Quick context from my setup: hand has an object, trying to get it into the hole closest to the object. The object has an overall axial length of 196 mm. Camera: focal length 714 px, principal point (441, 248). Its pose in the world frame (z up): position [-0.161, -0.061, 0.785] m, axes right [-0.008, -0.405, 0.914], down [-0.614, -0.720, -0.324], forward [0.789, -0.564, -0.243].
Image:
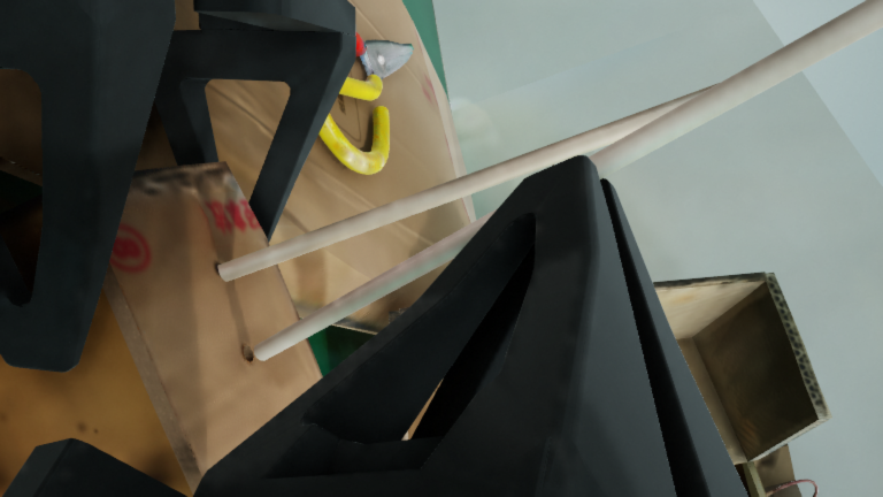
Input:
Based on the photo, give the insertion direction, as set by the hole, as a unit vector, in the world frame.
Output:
[0.00, 0.00, -1.00]
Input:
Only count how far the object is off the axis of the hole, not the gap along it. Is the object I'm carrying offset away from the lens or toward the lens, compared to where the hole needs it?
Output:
It's offset toward the lens.
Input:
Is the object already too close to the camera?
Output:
Yes
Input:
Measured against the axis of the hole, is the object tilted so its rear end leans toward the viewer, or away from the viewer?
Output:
Toward
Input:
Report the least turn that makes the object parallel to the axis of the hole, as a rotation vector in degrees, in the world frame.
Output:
[18, 12, 0]
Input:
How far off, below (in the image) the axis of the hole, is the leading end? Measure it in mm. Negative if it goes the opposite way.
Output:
1
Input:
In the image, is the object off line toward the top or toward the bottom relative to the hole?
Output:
Toward the bottom
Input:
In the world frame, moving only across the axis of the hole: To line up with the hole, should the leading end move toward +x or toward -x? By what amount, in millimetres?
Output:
2 mm +x
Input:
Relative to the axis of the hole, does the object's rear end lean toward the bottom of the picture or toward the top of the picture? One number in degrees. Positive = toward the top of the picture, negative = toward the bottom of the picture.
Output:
7
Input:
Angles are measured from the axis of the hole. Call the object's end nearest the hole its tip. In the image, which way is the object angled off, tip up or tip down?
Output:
Tip down
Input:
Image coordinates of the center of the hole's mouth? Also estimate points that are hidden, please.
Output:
(248, 353)
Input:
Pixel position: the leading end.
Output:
(259, 352)
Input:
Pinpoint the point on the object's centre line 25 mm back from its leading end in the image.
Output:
(320, 319)
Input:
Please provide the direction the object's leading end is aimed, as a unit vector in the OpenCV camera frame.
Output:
[-0.72, 0.40, 0.56]
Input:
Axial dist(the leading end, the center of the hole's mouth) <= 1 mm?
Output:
No
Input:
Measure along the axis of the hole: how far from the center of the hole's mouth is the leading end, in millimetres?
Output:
4 mm
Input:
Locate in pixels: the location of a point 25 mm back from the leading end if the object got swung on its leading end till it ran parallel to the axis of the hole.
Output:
(345, 324)
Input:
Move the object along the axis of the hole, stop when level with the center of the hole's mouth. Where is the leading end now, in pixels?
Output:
(245, 357)
